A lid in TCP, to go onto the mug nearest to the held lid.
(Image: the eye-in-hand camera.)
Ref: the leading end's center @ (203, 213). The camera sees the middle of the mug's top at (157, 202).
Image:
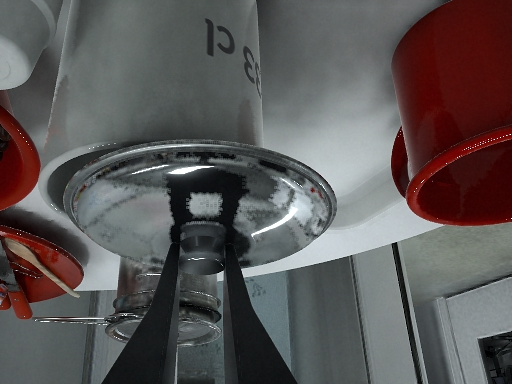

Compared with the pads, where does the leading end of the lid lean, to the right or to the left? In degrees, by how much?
1° right

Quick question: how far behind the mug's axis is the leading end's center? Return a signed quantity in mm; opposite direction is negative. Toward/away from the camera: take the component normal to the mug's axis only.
-4.8

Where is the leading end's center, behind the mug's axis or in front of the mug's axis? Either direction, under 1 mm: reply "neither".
In front

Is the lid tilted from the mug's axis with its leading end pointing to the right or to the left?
Right

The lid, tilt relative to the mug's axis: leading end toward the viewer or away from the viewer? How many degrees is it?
1° away

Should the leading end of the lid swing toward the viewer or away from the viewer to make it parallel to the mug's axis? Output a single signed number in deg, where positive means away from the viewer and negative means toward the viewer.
-1

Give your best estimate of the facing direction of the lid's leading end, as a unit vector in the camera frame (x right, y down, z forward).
[-0.02, -0.88, 0.48]

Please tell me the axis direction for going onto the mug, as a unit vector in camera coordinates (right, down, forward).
[-0.05, -0.89, 0.46]

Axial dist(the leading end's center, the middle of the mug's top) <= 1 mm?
No

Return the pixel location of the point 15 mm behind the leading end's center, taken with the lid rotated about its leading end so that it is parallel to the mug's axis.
(203, 252)

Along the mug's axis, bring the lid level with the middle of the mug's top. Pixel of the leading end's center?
(203, 197)
